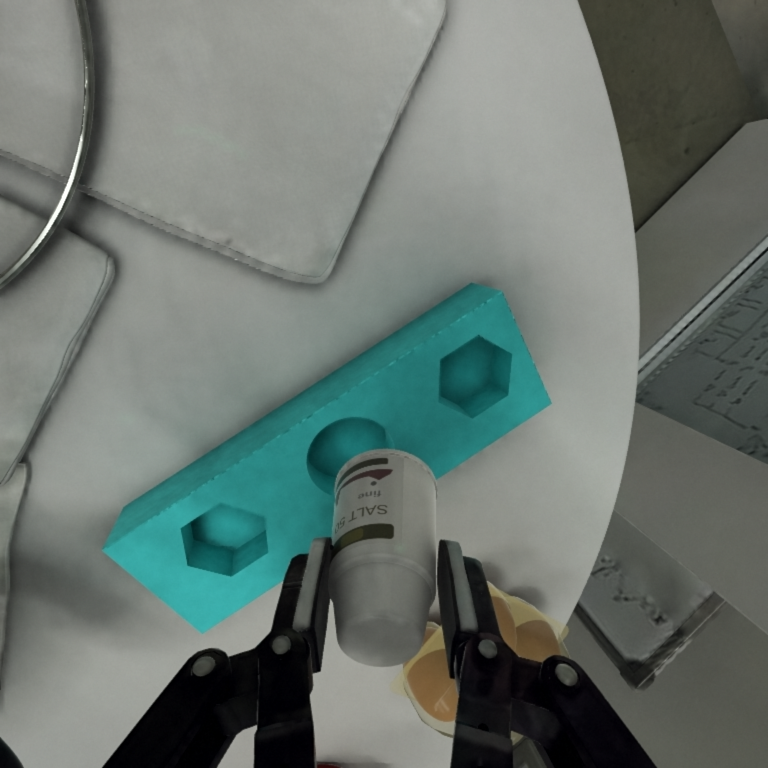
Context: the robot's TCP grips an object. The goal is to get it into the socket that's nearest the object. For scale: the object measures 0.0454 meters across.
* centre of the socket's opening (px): (351, 458)
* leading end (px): (385, 489)
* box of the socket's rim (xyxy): [306, 417, 395, 497]
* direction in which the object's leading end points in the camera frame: [0.01, -0.49, 0.87]
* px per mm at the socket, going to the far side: 1.7
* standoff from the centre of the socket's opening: 36.4 mm
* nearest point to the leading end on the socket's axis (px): (366, 498)
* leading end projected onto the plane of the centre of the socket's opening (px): (368, 451)
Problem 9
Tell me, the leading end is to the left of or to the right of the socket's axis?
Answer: right
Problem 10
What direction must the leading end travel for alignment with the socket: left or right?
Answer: left
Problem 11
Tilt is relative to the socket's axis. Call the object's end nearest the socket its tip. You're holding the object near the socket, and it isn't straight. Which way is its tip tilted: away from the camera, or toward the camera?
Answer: toward
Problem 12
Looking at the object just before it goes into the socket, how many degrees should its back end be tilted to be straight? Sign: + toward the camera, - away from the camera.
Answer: +5°
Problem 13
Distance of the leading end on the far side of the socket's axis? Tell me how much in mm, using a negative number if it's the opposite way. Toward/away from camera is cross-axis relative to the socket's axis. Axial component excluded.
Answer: -0.2
